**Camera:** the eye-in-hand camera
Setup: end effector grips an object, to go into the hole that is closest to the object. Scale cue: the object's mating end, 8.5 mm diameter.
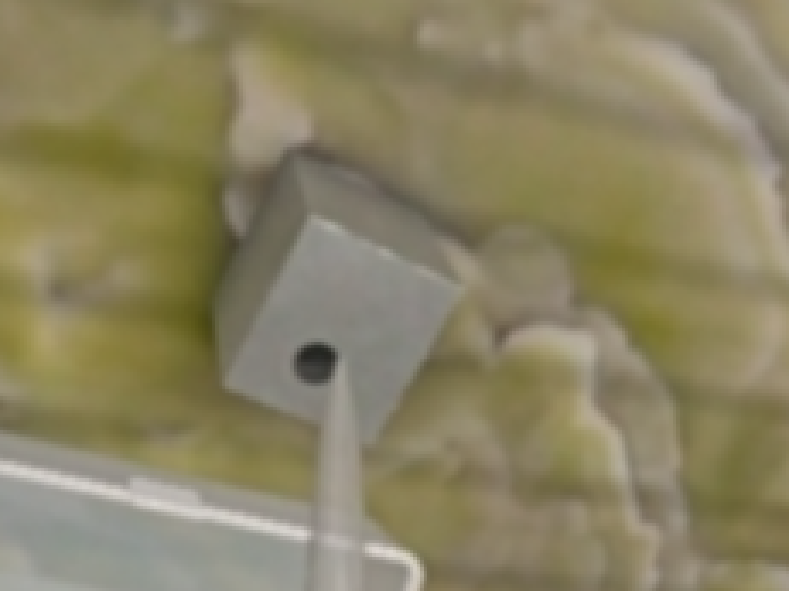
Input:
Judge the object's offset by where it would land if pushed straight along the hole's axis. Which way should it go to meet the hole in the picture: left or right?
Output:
Left
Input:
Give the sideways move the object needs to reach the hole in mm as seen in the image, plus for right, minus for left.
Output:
-6.1 mm
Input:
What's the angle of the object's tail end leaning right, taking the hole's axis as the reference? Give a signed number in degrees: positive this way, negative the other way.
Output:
-7
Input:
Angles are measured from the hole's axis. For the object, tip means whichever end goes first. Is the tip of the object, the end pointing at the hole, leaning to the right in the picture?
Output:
Yes
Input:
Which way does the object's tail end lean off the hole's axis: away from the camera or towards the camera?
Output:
Towards
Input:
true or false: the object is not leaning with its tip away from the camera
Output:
false
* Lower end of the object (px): (340, 360)
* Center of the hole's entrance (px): (316, 363)
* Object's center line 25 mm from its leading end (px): (340, 402)
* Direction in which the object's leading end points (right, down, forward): [-0.08, -0.50, 0.86]
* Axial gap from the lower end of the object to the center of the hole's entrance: 1.3 mm
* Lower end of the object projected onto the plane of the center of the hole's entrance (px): (340, 357)
